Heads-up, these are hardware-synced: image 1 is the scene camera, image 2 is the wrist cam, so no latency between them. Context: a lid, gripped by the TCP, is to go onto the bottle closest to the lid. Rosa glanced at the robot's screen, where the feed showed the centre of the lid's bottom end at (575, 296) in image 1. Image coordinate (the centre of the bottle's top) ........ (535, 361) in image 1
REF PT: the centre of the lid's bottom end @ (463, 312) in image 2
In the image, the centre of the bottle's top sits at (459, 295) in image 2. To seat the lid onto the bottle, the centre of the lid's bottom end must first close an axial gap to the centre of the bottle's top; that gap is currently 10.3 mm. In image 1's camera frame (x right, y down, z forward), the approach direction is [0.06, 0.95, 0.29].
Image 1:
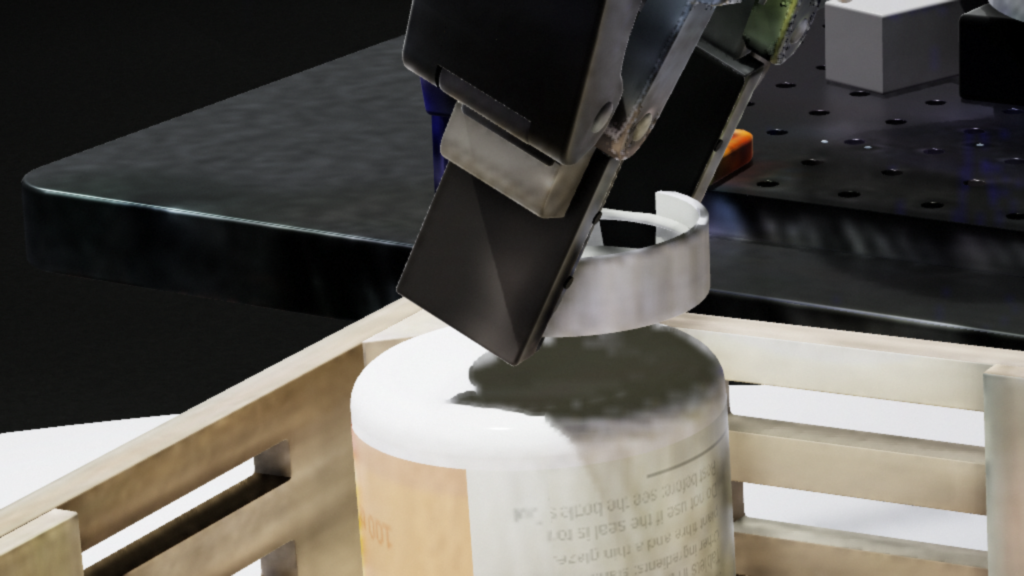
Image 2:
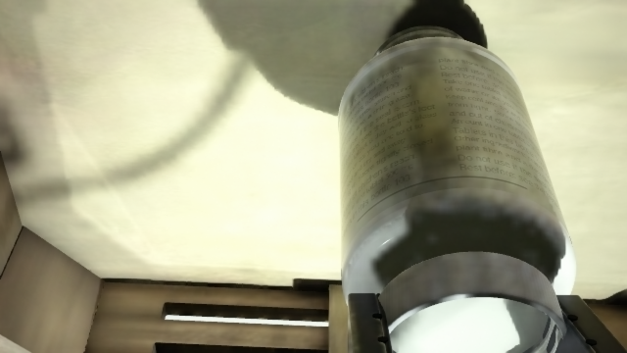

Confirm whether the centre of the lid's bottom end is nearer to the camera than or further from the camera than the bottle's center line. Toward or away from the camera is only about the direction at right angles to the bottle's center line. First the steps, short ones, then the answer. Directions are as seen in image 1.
Image 1: leading end at (575, 296), bottle at (535, 361)
Image 2: leading end at (463, 312), bottle at (459, 295)
Let g be the gap along the axis, d the offset away from image 1's camera, and s the offset to the right in image 1
s ≈ 6.4 mm
In image 1 it looks 9.1 mm out along the axis: 0.95 g + 0.31 d = 9.1
In image 2 it looks 0.3 mm across the axis (right is positive): -0.96 d - 0.27 s = 0.3
Solving: g = 10.3 mm, d = -2.1 mm
So: Nearer

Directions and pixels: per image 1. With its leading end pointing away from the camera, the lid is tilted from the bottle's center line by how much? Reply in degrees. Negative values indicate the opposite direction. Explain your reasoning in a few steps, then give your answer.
Leading end at (575, 296)
10 mm back along its center line: (570, 230)
If it were straight, that would be at (571, 230)
The difference has a component of 0.0 px further from the camera
At about 1.93 px/mm, that's 0.0 / 1.93 = 0.0 mm
Its rear end leans asin(0.0 / 10) = 0° that way
So: 0

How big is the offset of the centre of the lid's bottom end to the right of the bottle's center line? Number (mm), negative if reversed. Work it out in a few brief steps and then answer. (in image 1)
Leading end at (575, 296), bottle at (535, 361)
Gap along the axis ≈ 10.3 mm
Pushed straight on, it lands at (579, 363)
Its miss has a component of 43.4 px to the right
Scale that way ≈ 6.82 px/mm
Offset = 43.4 / 6.82 = 6.4 mm
So: +6.4
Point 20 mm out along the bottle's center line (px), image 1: (527, 231)
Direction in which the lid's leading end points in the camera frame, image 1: [0.07, 0.95, 0.29]
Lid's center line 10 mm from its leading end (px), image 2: (470, 350)
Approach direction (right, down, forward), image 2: [0.02, -0.66, 0.75]
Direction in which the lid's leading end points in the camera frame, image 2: [0.02, -0.66, 0.75]
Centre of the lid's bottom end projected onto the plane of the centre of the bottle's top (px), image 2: (457, 276)
